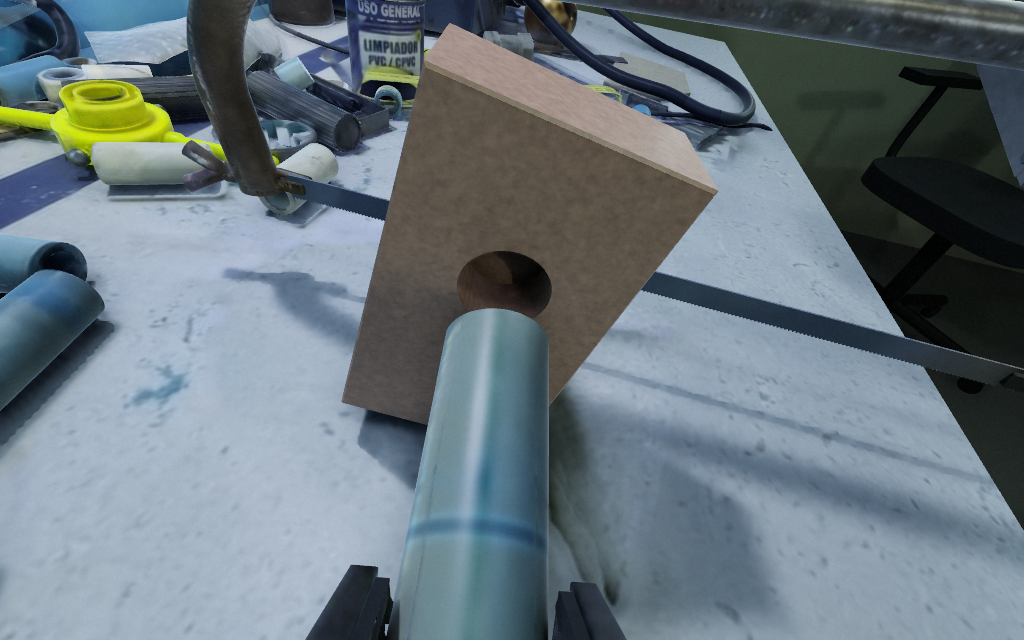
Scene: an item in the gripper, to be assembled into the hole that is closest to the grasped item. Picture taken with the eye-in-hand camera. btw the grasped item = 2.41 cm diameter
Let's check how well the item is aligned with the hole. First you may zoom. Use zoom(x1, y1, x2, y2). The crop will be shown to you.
zoom(150, 20, 770, 640)
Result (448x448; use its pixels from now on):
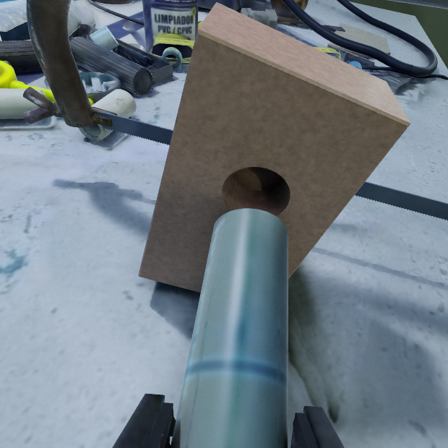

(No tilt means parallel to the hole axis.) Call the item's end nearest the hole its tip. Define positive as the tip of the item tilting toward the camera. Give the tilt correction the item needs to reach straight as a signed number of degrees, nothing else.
-5

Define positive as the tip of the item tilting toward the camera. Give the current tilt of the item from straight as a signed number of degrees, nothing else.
5

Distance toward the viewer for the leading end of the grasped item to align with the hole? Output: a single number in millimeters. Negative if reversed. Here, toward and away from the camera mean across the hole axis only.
-0.2
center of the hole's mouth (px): [255, 195]
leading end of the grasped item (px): [250, 232]
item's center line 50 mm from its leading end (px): [233, 406]
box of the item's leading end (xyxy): [213, 207, 288, 254]
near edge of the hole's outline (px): [258, 167]
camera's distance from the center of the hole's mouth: 12.2 cm
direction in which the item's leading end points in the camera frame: [0.06, -0.75, 0.66]
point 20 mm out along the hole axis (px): [252, 234]
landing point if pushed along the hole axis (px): [254, 194]
